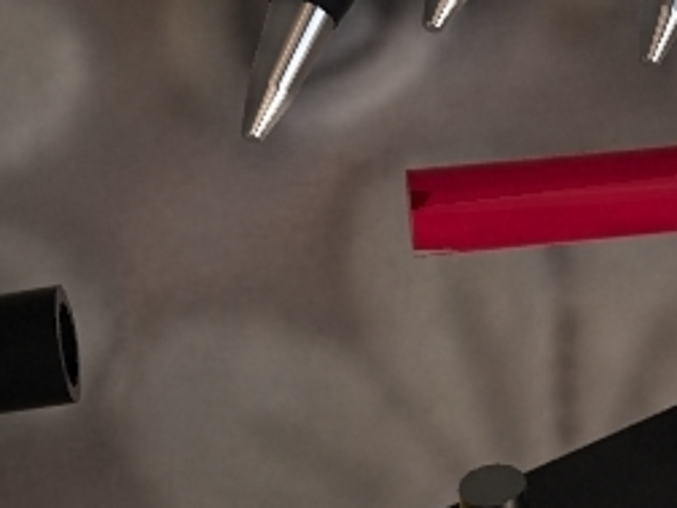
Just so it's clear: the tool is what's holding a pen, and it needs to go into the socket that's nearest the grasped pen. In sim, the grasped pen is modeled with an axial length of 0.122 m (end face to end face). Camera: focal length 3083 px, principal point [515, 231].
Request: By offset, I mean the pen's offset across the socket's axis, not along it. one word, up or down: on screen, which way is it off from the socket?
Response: up
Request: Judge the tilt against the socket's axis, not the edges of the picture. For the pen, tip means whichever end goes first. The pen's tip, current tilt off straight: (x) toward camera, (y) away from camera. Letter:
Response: x
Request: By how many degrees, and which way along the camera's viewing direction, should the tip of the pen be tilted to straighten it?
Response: 4.9° away from the camera
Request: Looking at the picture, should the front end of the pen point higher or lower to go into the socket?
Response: lower
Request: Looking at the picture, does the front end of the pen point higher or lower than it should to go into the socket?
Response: higher
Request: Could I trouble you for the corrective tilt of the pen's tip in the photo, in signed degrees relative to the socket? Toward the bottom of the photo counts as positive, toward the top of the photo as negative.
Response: +3.7°
